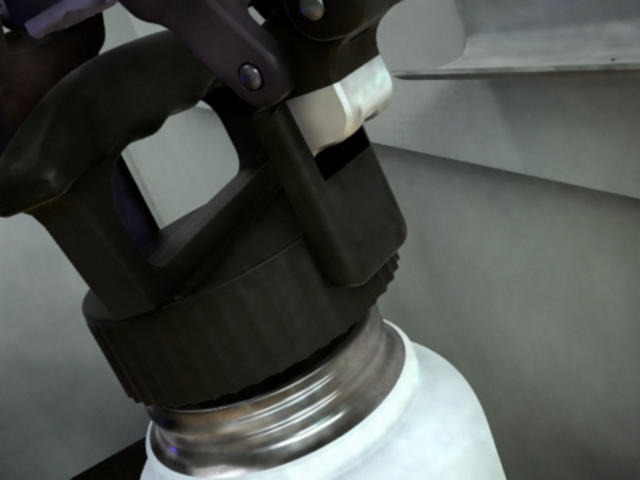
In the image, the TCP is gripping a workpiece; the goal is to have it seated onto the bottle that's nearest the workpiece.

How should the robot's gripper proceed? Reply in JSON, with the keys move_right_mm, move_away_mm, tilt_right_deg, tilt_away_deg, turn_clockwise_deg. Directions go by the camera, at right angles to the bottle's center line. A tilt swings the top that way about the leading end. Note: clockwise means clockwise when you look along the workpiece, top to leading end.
{"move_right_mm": -3.4, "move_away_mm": 4.1, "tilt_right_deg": 5, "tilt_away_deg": -3, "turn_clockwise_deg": 0}

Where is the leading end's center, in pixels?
(261, 313)

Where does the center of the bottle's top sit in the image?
(254, 334)

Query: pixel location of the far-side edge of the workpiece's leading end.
(243, 272)

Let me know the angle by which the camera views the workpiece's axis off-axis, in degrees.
69.5 deg

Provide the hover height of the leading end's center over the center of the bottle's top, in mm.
6.0 mm

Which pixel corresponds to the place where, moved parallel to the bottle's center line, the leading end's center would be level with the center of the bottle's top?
(270, 335)

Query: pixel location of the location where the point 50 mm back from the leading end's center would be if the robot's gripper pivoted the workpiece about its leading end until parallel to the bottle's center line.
(175, 110)
